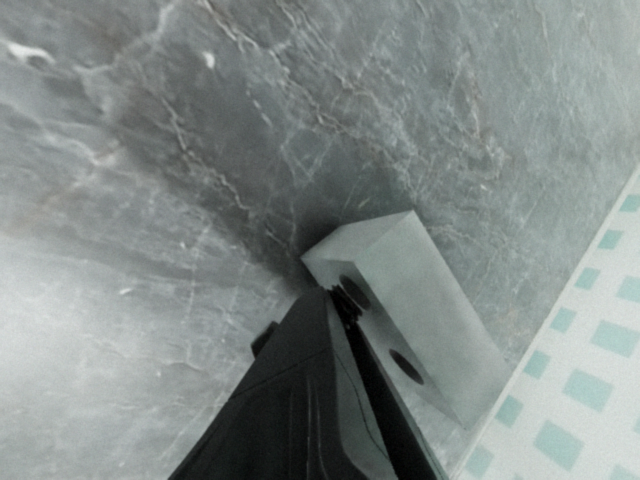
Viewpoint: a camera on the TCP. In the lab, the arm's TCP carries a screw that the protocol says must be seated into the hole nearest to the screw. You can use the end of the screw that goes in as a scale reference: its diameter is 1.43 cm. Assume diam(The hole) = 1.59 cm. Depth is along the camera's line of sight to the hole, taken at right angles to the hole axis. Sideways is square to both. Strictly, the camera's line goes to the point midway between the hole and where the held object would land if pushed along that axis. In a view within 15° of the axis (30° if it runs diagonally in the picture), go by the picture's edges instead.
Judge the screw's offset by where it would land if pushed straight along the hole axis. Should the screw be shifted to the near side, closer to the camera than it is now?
No
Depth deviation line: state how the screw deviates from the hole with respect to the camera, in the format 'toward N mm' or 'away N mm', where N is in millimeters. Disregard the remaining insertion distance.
toward 2 mm
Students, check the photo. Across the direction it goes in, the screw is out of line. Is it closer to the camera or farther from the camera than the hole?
Closer
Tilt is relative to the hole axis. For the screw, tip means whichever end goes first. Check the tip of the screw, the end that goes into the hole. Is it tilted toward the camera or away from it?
Toward the camera
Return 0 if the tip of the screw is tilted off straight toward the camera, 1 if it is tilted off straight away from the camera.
0
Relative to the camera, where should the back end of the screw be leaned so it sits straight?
Toward the camera
